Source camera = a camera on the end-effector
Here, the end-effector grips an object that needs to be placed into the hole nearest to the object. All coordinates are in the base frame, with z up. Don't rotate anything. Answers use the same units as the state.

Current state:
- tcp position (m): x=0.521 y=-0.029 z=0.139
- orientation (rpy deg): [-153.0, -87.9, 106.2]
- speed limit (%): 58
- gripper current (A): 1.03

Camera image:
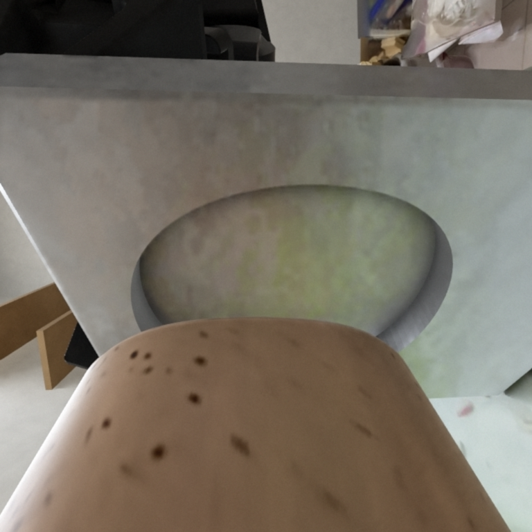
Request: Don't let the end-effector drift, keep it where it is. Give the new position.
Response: x=0.521 y=-0.029 z=0.139

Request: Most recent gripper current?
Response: 1.03 A
